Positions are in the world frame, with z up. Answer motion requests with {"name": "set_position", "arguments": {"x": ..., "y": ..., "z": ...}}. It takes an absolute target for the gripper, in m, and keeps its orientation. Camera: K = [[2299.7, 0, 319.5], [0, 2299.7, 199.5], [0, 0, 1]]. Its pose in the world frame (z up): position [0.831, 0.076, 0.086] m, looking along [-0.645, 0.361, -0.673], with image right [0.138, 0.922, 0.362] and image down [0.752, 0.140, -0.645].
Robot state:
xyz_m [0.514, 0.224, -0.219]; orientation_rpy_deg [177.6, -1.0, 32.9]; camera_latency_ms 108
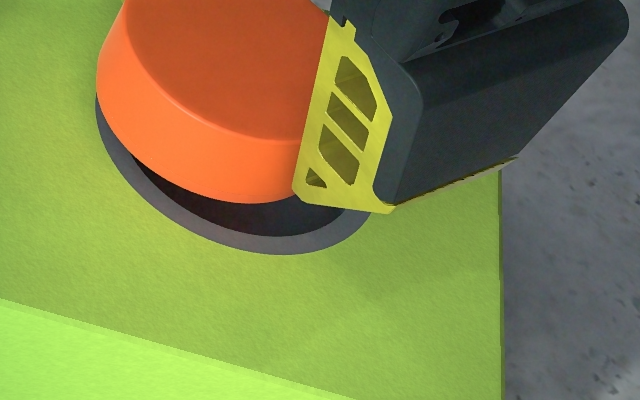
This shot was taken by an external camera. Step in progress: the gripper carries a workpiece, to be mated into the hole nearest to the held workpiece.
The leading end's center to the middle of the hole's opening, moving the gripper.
{"name": "set_position", "arguments": {"x": 0.517, "y": 0.230, "z": -0.222}}
